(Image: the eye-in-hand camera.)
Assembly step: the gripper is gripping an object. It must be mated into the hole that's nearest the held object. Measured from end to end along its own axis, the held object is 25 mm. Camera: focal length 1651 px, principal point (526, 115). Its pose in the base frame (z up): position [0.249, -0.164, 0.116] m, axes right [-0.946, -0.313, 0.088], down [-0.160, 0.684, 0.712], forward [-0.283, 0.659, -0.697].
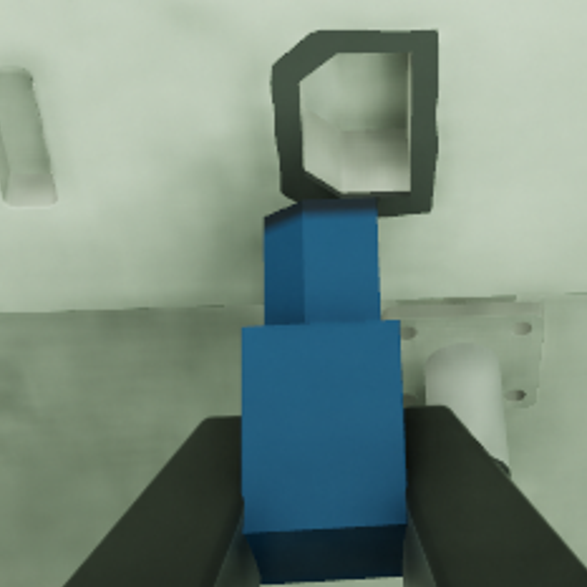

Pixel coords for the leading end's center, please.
(322, 240)
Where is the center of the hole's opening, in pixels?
(356, 128)
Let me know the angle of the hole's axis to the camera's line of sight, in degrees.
45.9°
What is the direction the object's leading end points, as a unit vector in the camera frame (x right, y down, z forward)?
[-0.07, -0.90, 0.42]
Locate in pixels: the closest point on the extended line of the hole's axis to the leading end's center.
(359, 241)
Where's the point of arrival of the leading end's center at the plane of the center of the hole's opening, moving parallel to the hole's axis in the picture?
(322, 127)
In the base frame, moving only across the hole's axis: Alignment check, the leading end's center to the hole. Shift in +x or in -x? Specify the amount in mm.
-x, 3.0 mm
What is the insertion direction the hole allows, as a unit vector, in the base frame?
[0.00, 0.00, -1.00]
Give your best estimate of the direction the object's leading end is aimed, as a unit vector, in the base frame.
[0.09, -0.32, -0.94]
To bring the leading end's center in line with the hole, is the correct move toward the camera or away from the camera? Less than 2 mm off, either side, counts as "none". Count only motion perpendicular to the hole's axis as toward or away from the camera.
none
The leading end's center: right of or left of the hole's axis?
left
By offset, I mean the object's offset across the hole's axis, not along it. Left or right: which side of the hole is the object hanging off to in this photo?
left
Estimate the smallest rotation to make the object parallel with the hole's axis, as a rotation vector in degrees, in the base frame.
[18, 5, 0]
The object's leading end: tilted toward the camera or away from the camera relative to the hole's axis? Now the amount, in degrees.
toward, 19.3°
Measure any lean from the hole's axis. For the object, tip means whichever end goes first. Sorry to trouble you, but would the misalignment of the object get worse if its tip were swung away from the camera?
No
